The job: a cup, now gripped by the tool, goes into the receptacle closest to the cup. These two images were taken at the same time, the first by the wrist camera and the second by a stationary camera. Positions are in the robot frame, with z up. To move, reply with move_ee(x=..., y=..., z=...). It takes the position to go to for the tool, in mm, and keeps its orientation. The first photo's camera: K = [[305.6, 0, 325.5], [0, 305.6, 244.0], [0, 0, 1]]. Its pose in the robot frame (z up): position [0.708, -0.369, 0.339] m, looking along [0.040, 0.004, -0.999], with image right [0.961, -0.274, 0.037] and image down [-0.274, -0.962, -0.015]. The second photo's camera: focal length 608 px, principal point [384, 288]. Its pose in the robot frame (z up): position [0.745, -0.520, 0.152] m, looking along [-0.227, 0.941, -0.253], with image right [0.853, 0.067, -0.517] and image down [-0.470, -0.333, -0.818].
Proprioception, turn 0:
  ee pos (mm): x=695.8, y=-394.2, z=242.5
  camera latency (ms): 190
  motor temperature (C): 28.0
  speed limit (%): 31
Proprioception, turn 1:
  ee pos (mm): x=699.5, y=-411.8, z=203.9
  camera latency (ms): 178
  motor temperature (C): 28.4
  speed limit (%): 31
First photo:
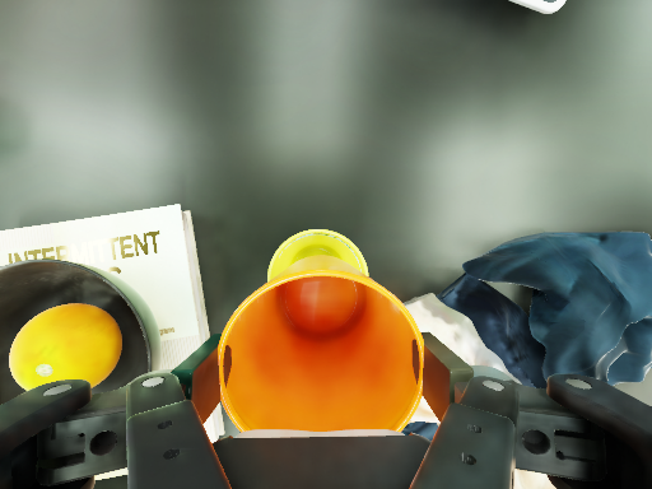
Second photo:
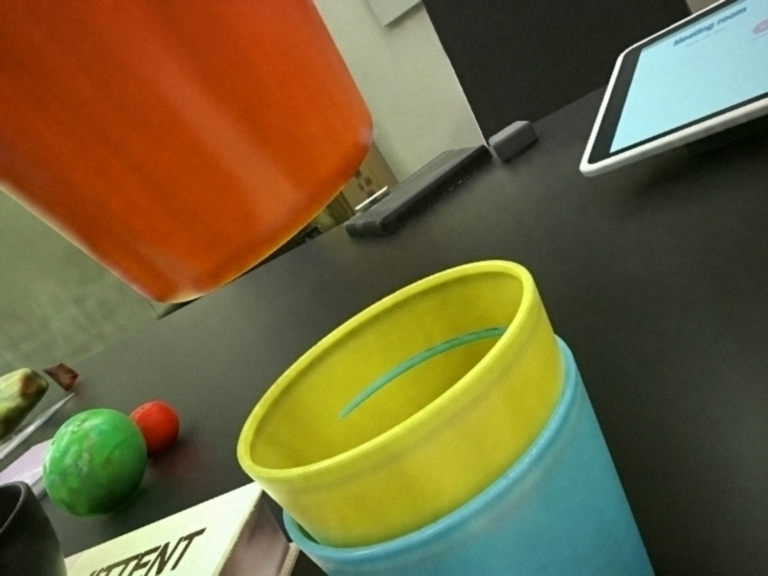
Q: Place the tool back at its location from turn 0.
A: move_ee(x=695.8, y=-394.2, z=242.5)
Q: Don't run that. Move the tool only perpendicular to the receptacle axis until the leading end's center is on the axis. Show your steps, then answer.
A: Now at x=699.5, y=-411.8, z=203.9
Move by x=0.9, y=7.3, z=0.0
x: 699.5 + 0.9 = 700.4
y: -411.8 + 7.3 = -404.5
z: 203.9 + 0.0 = 203.9
Answer: move_ee(x=700.4, y=-404.5, z=203.9)
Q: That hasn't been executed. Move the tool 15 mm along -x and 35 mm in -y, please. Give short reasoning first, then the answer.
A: Now at x=699.5, y=-411.8, z=203.9
Move by x=-15.0, y=-35.0, z=0.0
x: 699.5 - 15.0 = 684.5
y: -411.8 - 35.0 = -446.8
z: 203.9 + 0.0 = 203.9
Answer: move_ee(x=684.5, y=-446.8, z=203.9)
